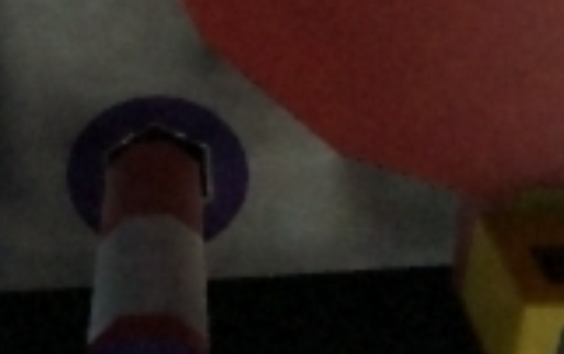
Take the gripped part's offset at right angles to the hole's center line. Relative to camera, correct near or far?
Far
